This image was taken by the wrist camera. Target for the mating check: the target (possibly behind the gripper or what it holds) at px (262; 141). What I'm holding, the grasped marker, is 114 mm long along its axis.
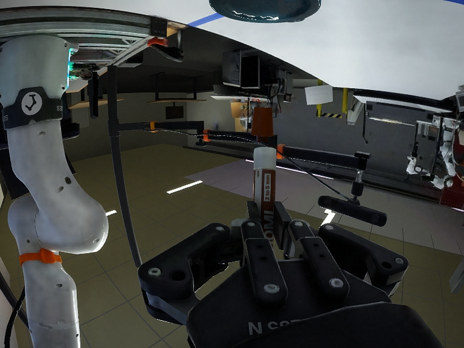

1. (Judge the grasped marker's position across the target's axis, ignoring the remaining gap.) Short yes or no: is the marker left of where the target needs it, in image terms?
No

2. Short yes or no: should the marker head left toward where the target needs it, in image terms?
Yes

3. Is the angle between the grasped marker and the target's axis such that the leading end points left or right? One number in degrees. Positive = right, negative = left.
-1

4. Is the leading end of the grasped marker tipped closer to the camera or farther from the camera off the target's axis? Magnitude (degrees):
25 deg farther

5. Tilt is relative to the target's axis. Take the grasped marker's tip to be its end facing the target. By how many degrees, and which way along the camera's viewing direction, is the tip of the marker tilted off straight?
25° away from the camera

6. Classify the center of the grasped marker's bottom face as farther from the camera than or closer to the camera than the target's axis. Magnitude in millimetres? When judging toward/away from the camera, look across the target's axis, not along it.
Hard to tell from this view: probably between 20.0 mm closer and 3.0 mm farther. A closer look or another angle would help.
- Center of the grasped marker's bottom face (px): (265,149)
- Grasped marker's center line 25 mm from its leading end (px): (264,180)
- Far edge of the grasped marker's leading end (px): (265,152)
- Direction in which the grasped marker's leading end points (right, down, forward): [0.04, -0.99, 0.13]
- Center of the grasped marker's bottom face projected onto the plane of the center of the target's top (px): (265,142)
